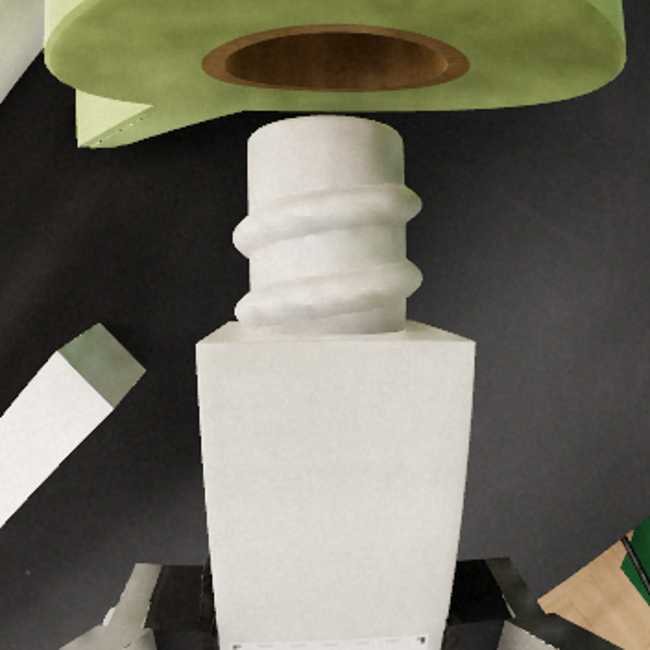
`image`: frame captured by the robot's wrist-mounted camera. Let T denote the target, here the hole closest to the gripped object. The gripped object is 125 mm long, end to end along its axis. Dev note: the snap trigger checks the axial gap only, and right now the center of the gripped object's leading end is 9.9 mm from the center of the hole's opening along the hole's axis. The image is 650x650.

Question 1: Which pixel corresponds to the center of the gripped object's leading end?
(325, 135)
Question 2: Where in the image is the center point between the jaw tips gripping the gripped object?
(325, 599)
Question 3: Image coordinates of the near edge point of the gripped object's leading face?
(323, 112)
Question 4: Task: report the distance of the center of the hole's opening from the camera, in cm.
7.4 cm
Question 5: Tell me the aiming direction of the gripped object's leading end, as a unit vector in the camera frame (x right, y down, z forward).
[-0.02, -0.96, -0.28]
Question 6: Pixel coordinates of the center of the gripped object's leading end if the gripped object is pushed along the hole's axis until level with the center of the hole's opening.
(323, 66)
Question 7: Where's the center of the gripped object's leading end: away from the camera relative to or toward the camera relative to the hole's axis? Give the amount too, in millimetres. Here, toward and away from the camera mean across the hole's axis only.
0 mm
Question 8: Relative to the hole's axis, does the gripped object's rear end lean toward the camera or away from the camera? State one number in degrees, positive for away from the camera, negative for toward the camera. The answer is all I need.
-8
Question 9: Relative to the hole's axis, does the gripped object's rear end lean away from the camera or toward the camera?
Toward
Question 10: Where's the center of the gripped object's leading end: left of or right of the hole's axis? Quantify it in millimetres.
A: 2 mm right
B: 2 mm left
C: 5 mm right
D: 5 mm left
B
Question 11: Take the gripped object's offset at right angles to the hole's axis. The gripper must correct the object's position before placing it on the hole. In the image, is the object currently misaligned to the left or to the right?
To the left
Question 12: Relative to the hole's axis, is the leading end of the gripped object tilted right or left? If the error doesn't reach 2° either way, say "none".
none
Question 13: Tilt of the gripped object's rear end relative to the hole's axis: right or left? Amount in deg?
Right, 1°
